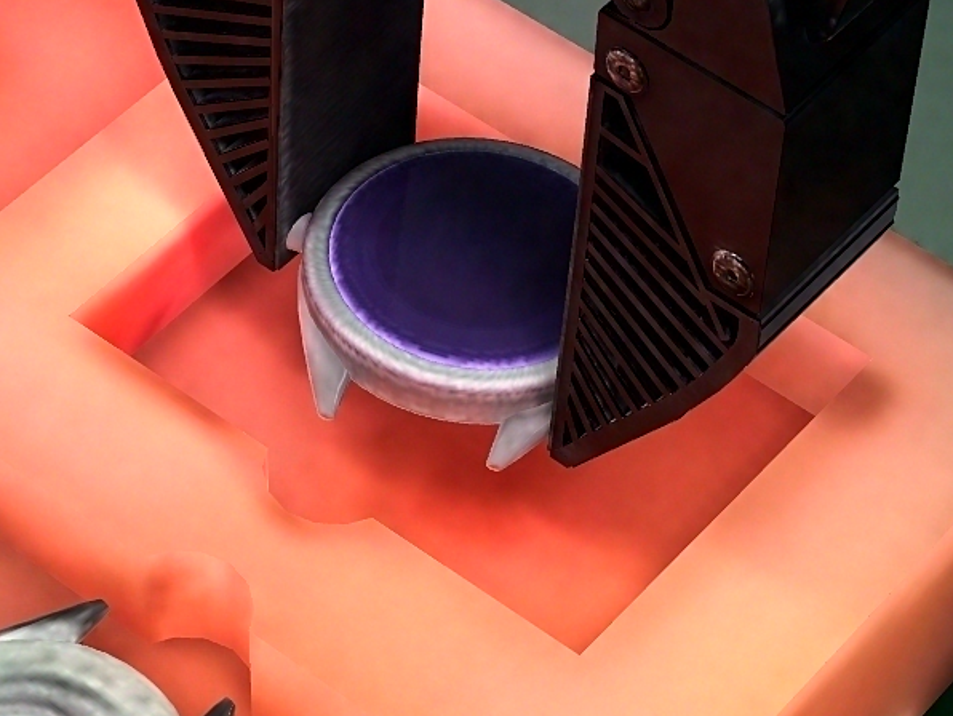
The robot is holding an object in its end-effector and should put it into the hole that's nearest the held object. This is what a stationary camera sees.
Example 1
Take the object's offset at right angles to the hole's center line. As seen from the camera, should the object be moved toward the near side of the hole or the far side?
near

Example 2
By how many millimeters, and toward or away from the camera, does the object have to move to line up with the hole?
1.0 mm toward the camera.

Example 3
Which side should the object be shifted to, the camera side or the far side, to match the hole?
The camera side, 1.0 mm.

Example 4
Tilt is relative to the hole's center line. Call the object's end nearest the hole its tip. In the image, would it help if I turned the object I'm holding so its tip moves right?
Yes

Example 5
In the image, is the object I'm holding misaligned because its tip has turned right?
No

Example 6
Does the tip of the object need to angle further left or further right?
Further right
